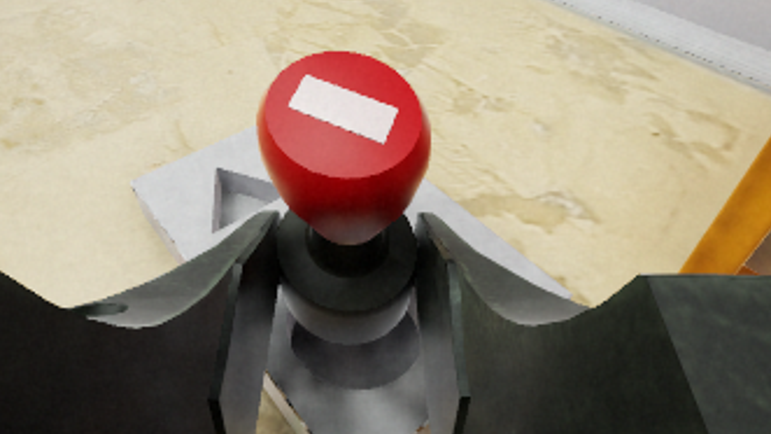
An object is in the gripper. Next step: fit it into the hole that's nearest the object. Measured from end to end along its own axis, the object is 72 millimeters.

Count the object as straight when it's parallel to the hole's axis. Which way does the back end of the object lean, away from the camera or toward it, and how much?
Toward the camera, 11 degrees.
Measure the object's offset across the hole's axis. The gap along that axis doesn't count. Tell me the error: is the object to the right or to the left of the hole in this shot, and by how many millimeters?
To the left, 2.0 millimeters
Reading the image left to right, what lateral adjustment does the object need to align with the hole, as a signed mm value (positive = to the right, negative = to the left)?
+2.0 mm
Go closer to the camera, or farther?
Closer.
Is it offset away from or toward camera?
Away
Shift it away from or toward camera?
Toward
